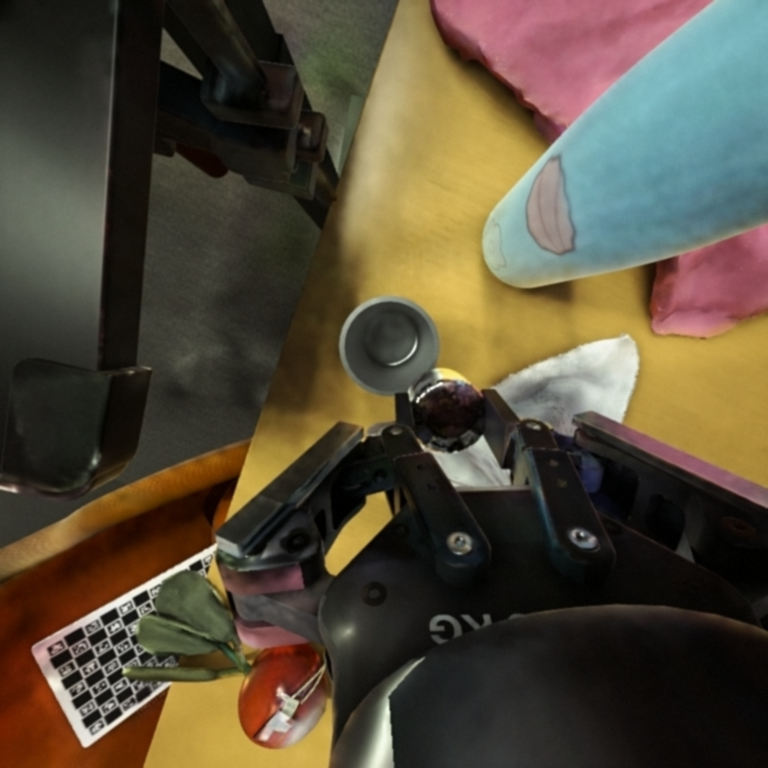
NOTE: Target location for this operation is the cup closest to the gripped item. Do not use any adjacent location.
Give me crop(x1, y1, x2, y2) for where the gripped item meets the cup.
crop(270, 220, 570, 520)
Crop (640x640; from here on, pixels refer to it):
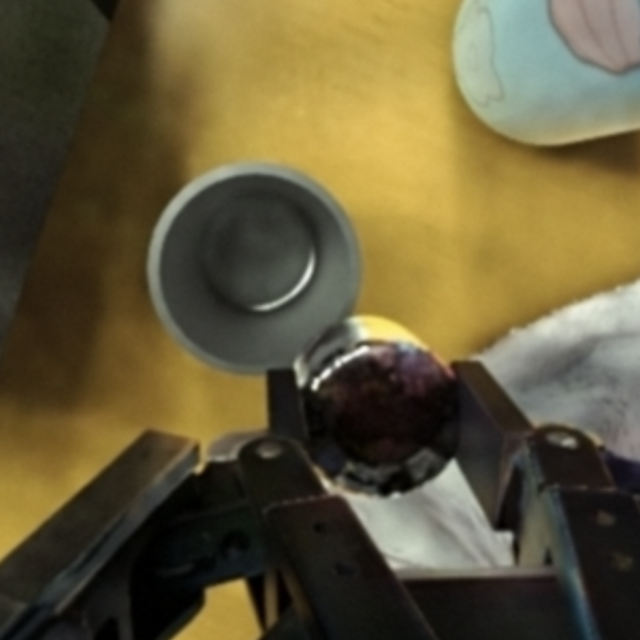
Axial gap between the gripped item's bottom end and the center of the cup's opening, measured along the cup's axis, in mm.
Hard to tell when looking along the axis: about 0 to 20 mm. A look from the side would settle it.
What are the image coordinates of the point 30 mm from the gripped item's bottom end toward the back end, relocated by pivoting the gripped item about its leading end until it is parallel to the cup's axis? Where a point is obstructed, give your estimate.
(380, 421)
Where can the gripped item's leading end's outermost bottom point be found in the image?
(360, 455)
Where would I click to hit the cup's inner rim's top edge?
(254, 173)
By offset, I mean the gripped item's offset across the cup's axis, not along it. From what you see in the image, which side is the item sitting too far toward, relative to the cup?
The right
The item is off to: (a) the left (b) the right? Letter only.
b
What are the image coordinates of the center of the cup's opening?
(254, 272)
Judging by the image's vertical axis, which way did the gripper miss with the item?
Down
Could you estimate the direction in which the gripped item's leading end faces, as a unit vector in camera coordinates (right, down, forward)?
[0.03, -0.21, 0.98]
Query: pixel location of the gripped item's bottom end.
(362, 387)
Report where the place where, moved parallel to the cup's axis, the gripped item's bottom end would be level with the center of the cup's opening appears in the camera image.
(357, 376)
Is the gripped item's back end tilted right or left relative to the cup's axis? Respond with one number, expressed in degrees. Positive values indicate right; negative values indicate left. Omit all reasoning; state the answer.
0
